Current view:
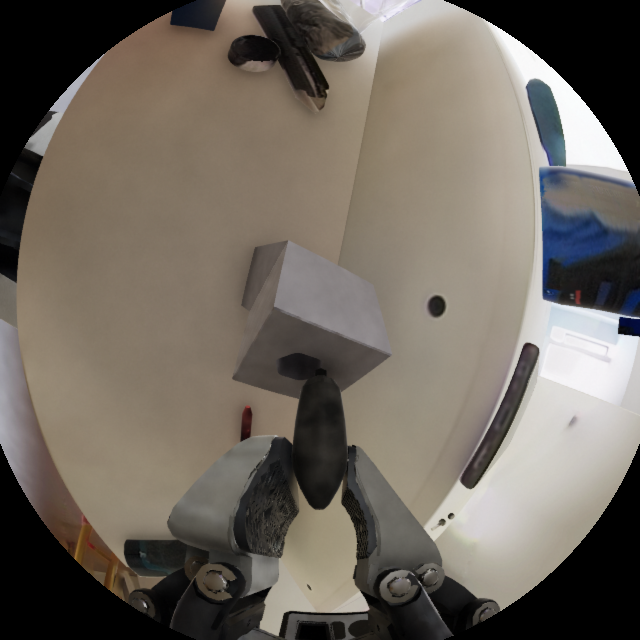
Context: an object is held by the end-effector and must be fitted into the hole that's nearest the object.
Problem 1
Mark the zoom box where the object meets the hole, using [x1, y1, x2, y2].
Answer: [200, 290, 460, 550]
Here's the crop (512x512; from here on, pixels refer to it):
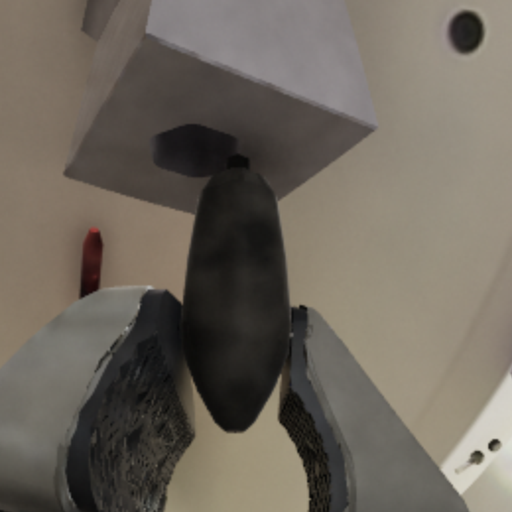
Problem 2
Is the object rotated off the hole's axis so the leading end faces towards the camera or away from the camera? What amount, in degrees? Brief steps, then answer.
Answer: If it were straight, the object would be seen about 58° from end-on
It's seen about 48° from end-on
Its back end leans 58 - 48 = 10° towards the camera, so its leading end points away from the camera
=> 10 degrees away
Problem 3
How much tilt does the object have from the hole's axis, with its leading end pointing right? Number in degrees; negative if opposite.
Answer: 2
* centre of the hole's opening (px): [195, 153]
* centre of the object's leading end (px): [238, 162]
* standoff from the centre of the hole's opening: 0.9 mm
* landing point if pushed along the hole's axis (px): [237, 159]
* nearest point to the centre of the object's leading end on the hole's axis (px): [195, 156]
